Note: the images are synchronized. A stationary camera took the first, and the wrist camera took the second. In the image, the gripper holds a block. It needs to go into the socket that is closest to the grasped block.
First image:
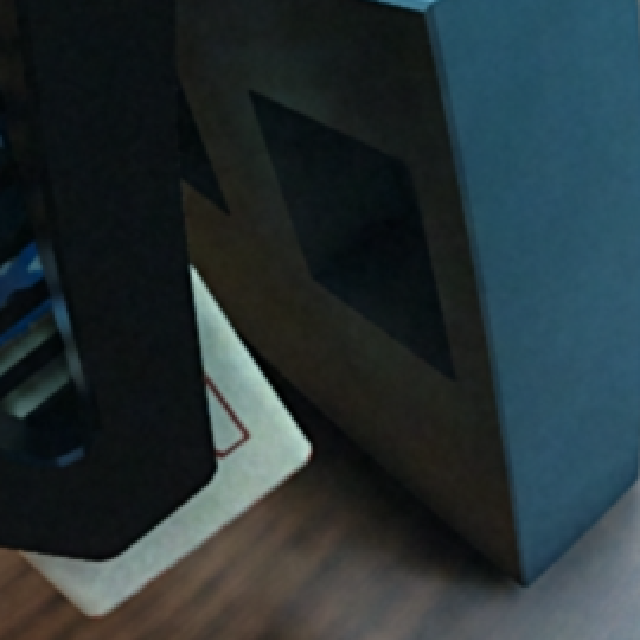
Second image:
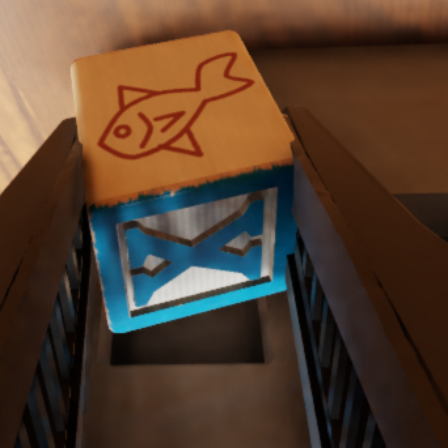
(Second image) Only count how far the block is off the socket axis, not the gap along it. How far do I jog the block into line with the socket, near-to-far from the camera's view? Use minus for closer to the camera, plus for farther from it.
+2 mm

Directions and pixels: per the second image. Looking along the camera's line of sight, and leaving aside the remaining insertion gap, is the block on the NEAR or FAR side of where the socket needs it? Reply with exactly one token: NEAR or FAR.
NEAR

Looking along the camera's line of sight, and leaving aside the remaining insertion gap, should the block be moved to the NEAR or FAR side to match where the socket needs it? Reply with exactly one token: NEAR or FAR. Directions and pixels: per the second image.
FAR

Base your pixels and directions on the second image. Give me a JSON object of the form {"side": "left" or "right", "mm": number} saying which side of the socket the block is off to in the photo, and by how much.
{"side": "right", "mm": 1}

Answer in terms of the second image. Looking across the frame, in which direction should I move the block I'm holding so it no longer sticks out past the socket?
To the left.

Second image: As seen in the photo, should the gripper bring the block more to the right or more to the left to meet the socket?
It should bring it more to the left.

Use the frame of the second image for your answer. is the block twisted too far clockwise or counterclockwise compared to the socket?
counterclockwise

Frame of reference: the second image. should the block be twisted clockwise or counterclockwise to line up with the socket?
clockwise

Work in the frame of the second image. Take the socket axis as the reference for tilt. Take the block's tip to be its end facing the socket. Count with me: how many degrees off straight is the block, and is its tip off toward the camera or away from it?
5 degrees, toward the camera.
